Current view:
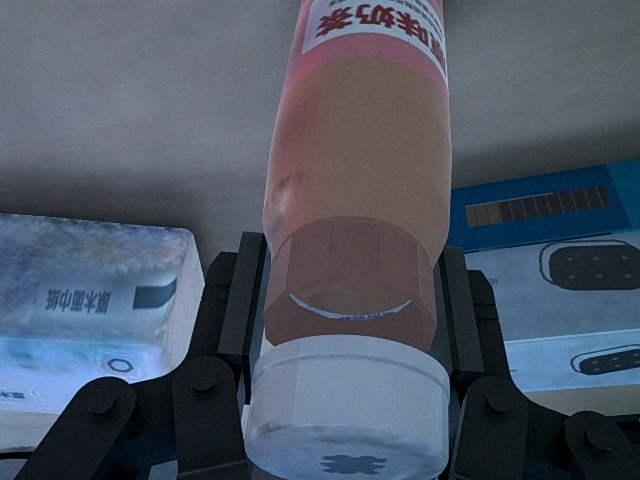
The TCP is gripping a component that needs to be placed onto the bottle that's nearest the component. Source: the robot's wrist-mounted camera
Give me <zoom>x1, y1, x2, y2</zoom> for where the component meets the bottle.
<zoom>200, 180, 490, 470</zoom>
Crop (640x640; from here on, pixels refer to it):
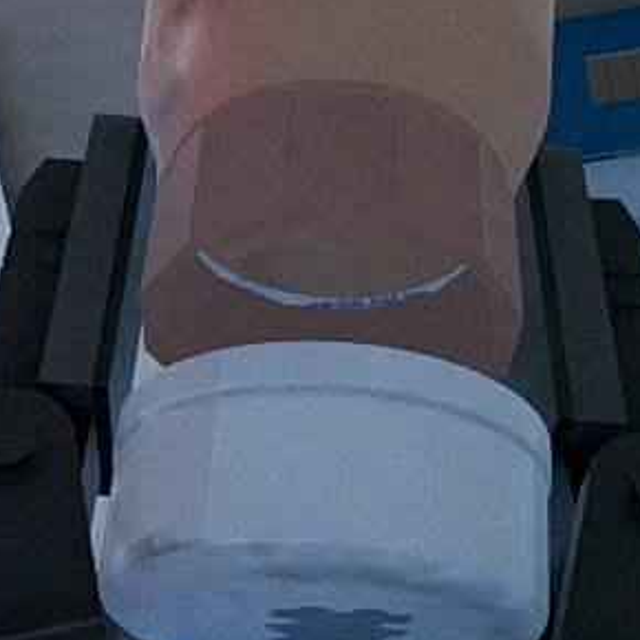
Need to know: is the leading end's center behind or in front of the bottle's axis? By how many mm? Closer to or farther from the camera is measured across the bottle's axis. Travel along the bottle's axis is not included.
Behind, 11.4 mm
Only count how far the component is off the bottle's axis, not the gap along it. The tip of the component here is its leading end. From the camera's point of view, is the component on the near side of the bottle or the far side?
The far side.
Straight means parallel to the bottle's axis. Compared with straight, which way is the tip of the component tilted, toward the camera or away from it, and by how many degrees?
Toward the camera, 5°
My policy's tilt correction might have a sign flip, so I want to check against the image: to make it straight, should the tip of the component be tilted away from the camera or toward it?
The tip should be tilted away from the camera.
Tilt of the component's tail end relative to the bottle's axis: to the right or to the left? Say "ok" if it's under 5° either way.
ok
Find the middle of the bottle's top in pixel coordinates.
(327, 337)
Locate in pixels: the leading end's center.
(331, 441)
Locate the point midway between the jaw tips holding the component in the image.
(327, 212)
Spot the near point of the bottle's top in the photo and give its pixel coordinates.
(330, 215)
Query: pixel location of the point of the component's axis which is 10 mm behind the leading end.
(326, 545)
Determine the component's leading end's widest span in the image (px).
430 px
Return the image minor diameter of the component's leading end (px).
181 px
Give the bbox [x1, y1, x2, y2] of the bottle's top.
[139, 216, 520, 433]
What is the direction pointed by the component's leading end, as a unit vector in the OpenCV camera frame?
[0.08, -0.79, 0.60]
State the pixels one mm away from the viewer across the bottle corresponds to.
6.2
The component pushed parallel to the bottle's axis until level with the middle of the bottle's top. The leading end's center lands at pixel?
(332, 403)
